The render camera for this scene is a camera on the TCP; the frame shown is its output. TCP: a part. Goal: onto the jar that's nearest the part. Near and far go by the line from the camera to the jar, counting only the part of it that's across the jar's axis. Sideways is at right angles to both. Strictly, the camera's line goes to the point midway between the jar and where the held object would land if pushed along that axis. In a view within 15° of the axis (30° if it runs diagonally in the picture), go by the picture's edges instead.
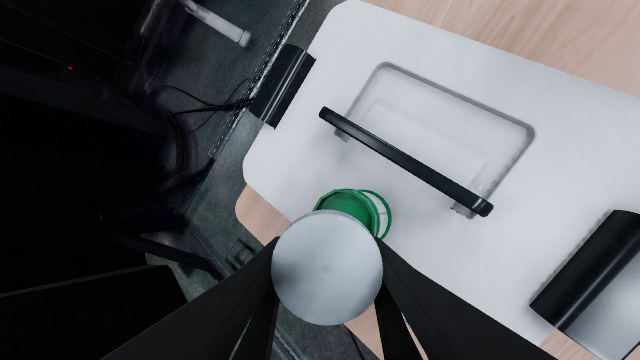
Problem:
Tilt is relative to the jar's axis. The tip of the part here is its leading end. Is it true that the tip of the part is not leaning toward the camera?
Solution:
Yes
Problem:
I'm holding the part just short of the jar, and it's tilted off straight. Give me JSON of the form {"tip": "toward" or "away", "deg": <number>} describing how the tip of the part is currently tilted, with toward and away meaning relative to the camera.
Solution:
{"tip": "away", "deg": 17}
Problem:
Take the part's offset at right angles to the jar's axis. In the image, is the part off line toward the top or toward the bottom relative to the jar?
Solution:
Toward the bottom
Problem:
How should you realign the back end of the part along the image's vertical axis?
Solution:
Tilt it up
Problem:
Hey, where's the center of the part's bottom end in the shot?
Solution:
(326, 261)
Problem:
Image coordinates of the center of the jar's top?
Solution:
(341, 222)
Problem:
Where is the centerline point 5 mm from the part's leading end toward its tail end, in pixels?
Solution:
(326, 265)
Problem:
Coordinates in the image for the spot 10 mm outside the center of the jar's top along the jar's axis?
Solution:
(334, 224)
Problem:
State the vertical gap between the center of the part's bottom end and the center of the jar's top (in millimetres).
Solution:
29.7
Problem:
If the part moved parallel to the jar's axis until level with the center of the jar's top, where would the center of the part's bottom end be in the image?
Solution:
(348, 248)
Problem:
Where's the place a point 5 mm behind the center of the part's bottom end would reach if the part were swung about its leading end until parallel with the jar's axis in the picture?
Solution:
(321, 264)
